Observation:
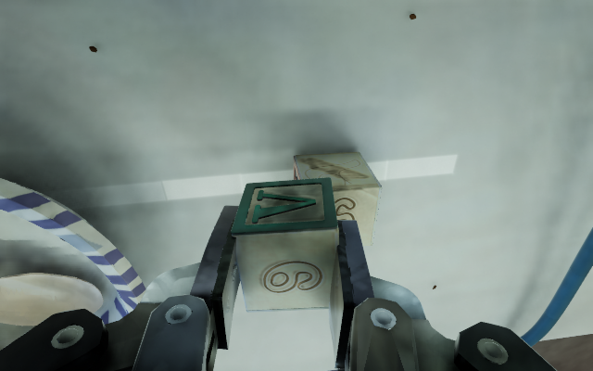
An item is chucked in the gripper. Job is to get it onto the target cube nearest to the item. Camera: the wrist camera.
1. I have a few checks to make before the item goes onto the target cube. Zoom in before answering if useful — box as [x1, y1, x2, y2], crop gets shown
[90, 21, 440, 371]
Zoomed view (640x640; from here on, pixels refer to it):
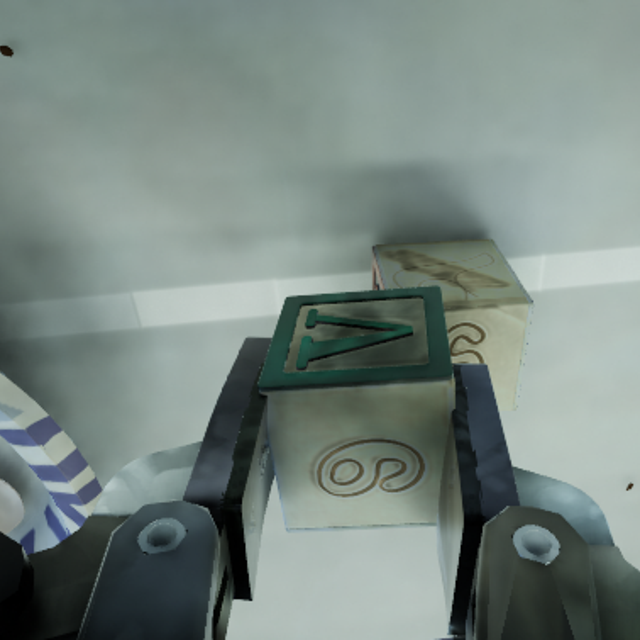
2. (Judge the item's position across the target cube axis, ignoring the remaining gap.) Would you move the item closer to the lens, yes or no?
No
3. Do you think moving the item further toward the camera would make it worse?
Yes
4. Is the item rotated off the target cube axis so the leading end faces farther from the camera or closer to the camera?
farther
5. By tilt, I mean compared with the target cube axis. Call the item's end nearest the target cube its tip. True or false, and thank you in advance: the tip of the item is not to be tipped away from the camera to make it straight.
True
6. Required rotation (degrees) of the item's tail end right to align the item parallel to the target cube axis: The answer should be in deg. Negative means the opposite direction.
7
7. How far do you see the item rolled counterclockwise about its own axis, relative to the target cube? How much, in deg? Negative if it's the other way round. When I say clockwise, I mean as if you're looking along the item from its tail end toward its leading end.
4
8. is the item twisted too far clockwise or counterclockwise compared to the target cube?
counterclockwise
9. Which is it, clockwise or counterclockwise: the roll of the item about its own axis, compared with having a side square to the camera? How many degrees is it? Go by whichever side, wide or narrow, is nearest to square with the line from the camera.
counterclockwise, 9°
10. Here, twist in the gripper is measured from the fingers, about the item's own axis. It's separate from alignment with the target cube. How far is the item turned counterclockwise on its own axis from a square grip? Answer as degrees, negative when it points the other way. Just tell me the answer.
6
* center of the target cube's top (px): (458, 365)
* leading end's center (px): (368, 358)
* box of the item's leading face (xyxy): [284, 284, 444, 422]
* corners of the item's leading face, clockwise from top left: (284, 293), (440, 284), (444, 417), (305, 422)
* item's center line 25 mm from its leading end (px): (362, 440)
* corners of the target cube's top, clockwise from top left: (389, 311), (536, 301), (517, 412), (387, 423)
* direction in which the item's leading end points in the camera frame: [0.03, -0.46, 0.89]
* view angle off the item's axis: 33°
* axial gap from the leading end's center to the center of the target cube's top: 4.9 mm
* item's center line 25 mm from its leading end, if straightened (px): (385, 451)
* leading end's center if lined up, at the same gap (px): (463, 380)
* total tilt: 11°
